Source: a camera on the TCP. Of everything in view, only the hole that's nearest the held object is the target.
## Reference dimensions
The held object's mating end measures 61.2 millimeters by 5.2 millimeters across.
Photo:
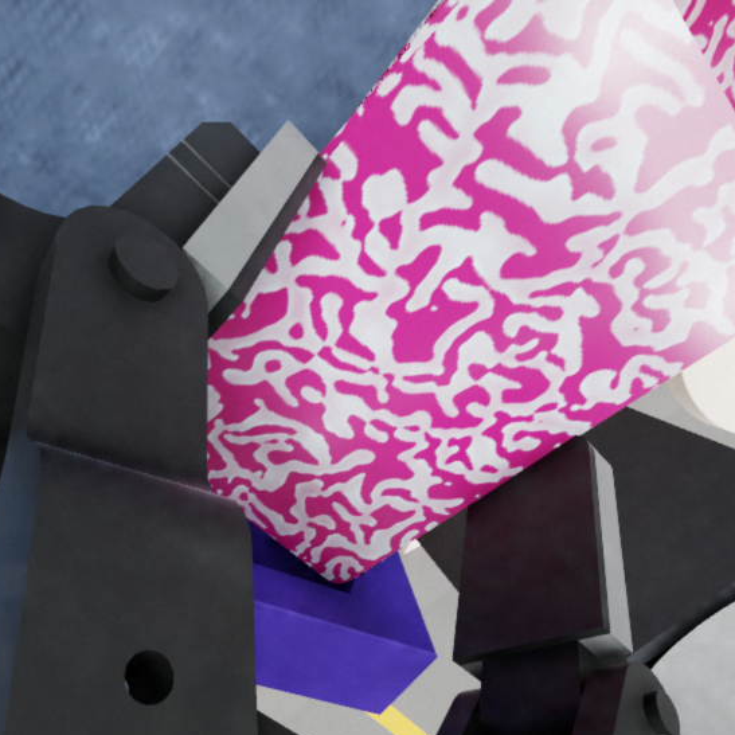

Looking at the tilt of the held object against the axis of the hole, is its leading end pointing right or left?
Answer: Left
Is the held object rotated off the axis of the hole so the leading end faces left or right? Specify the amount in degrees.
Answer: Left, 15.8 deg
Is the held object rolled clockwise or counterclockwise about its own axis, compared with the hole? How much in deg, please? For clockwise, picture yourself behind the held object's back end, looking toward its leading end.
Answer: Clockwise, 8.3 deg
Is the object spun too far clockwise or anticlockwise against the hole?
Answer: clockwise
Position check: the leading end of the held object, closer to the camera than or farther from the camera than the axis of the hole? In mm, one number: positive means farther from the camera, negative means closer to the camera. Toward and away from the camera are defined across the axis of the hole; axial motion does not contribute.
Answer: 0
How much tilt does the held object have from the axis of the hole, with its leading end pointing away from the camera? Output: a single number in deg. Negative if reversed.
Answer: 3.1
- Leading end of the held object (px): (237, 505)
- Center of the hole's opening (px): (219, 537)
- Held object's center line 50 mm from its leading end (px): (443, 322)
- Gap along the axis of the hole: 9 mm
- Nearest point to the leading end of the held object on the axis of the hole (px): (237, 505)
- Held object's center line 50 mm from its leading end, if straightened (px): (373, 262)
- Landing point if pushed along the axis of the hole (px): (219, 536)
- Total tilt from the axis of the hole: 16.0 deg
